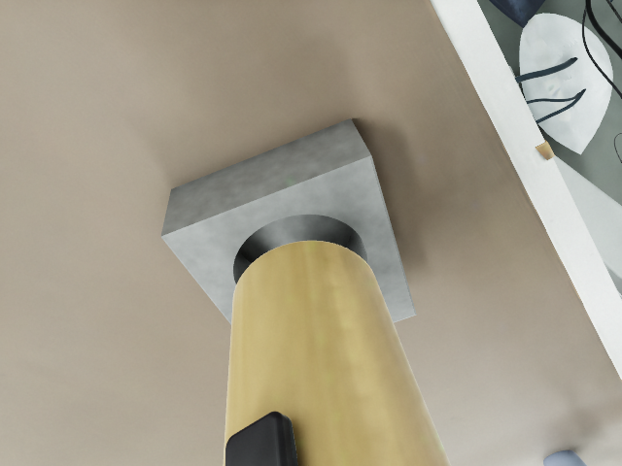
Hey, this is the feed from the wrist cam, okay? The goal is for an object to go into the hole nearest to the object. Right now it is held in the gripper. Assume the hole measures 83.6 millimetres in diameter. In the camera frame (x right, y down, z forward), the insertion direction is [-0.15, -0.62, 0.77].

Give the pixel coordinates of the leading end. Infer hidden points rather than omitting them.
(306, 298)

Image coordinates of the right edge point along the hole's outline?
(367, 256)

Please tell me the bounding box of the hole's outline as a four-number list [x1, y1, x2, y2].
[233, 214, 367, 313]

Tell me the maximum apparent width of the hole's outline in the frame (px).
135 px

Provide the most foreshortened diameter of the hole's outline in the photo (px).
97 px

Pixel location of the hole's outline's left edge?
(235, 282)

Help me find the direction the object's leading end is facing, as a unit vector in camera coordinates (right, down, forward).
[-0.12, -0.53, 0.84]

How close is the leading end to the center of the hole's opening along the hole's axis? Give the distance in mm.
27.7 mm

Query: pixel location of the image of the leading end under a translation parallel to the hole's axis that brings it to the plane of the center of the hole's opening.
(300, 264)

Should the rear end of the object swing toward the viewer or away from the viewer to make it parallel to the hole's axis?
Away

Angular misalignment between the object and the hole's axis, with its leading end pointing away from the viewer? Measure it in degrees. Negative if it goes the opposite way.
6

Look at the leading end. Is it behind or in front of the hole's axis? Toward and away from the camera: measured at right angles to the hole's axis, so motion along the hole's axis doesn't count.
In front

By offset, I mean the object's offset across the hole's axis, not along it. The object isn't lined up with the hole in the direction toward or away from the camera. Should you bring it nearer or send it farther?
Farther

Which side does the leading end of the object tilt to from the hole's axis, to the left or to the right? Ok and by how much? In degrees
Right, 1°

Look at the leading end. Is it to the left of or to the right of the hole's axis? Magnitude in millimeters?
Left, 0.5 mm
